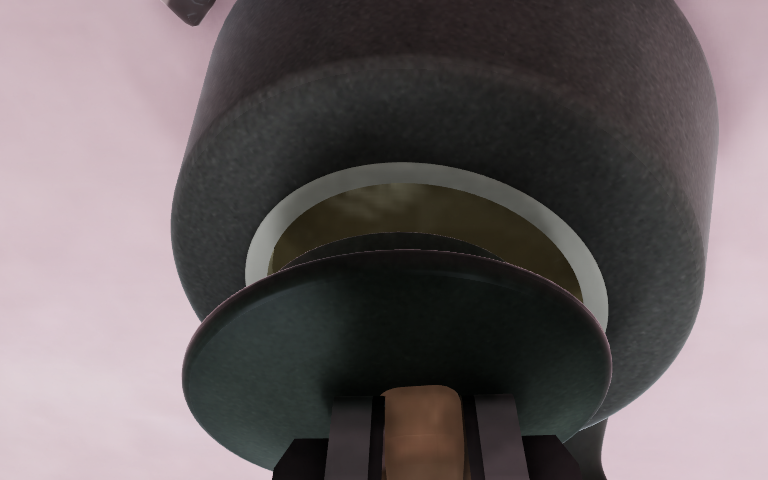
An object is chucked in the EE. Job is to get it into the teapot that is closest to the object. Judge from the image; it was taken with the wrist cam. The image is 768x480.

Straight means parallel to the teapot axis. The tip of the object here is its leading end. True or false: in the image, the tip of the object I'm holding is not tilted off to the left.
False
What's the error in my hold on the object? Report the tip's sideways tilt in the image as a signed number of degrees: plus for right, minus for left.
-12°
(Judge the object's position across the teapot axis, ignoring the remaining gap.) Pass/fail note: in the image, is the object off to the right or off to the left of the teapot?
Off to the left
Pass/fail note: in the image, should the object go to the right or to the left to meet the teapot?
To the right
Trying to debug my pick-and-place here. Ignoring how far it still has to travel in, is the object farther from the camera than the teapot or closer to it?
Closer
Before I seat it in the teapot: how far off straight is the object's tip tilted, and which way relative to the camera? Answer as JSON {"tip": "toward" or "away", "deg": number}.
{"tip": "toward", "deg": 7}
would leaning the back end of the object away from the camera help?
no
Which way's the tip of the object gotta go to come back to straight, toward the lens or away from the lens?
Away
